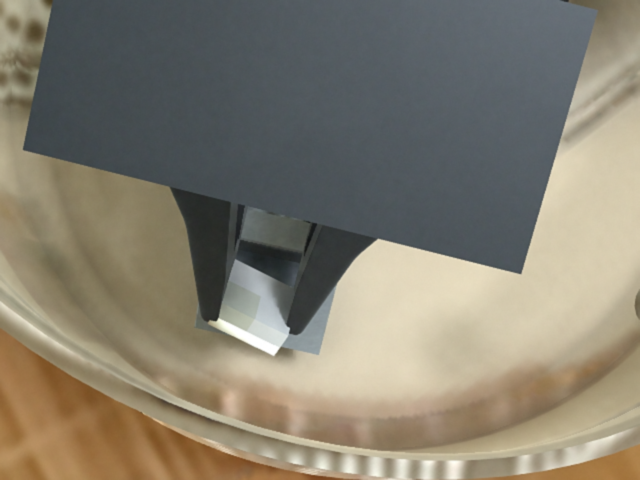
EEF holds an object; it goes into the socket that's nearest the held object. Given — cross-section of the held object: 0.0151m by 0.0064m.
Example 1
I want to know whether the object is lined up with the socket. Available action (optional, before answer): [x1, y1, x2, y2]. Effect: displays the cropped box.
[130, 110, 390, 370]
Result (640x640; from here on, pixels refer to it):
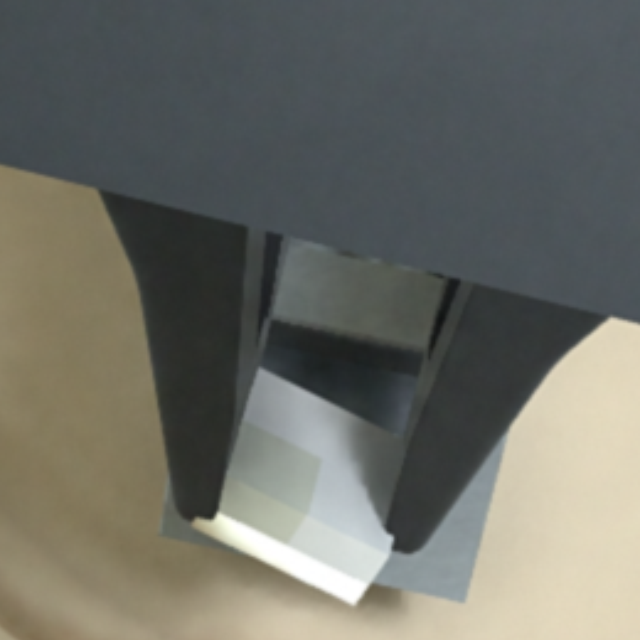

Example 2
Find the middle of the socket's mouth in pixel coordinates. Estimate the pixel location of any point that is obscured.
[343, 379]

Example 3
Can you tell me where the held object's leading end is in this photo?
[319, 430]

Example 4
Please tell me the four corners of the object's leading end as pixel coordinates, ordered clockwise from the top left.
[256, 365], [413, 444], [380, 493], [224, 416]

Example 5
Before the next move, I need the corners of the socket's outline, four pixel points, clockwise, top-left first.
[250, 314], [453, 359], [434, 443], [236, 399]

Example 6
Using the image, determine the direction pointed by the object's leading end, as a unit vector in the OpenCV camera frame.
[0.11, -0.56, 0.82]

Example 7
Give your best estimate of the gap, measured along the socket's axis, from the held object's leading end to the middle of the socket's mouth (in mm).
17

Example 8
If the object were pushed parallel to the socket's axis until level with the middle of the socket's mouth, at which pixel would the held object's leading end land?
[350, 309]

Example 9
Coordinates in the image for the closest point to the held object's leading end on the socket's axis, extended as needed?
[312, 502]

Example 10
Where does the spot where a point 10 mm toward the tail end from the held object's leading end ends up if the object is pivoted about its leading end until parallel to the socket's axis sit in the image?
[299, 506]

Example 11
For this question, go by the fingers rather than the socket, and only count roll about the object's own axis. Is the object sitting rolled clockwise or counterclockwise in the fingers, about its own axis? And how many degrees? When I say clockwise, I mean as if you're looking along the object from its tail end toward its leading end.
15.7 degrees clockwise

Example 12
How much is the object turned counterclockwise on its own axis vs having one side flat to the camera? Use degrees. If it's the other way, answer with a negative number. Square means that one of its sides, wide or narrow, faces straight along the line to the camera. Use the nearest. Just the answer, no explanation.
-15.0

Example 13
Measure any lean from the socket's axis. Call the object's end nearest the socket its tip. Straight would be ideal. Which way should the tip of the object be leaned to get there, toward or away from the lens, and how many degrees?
Toward the lens, 2.8°

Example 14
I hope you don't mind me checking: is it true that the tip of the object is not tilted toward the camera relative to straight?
Yes

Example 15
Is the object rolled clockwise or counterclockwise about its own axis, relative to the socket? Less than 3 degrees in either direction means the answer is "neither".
Clockwise

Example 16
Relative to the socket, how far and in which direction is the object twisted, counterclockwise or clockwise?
It's twisted 17.5° clockwise.

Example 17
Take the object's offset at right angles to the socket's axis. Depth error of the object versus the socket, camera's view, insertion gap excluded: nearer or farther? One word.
nearer

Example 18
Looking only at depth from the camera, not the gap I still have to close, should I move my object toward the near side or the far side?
Toward the far side.
